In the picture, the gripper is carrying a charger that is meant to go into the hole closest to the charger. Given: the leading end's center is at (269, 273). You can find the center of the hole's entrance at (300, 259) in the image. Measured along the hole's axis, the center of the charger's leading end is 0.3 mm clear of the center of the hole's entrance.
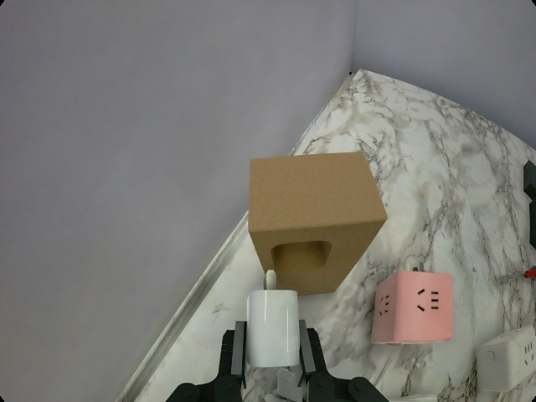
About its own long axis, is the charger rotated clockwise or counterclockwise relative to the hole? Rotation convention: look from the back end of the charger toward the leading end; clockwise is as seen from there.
Clockwise
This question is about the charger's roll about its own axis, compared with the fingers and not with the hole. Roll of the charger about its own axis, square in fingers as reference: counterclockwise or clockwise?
Clockwise
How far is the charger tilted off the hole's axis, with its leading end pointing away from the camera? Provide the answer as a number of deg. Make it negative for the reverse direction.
0.2
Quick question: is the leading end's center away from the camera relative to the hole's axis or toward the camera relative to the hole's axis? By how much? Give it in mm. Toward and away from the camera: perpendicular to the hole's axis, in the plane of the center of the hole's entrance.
Away, 22 mm
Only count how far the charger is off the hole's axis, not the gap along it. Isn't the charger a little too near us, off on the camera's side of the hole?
No
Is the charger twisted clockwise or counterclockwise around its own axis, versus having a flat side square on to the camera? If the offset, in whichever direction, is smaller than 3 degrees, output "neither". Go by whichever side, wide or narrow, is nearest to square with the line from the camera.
Clockwise
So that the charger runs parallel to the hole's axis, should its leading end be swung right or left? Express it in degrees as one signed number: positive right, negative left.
-0.4
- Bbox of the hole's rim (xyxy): [270, 240, 332, 272]
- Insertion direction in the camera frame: [-0.03, -0.82, 0.57]
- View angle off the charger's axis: 72.8 degrees
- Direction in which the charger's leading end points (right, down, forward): [-0.02, -0.82, 0.58]
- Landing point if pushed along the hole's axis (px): (269, 272)
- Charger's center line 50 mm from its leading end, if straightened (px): (271, 351)
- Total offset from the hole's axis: 29 mm
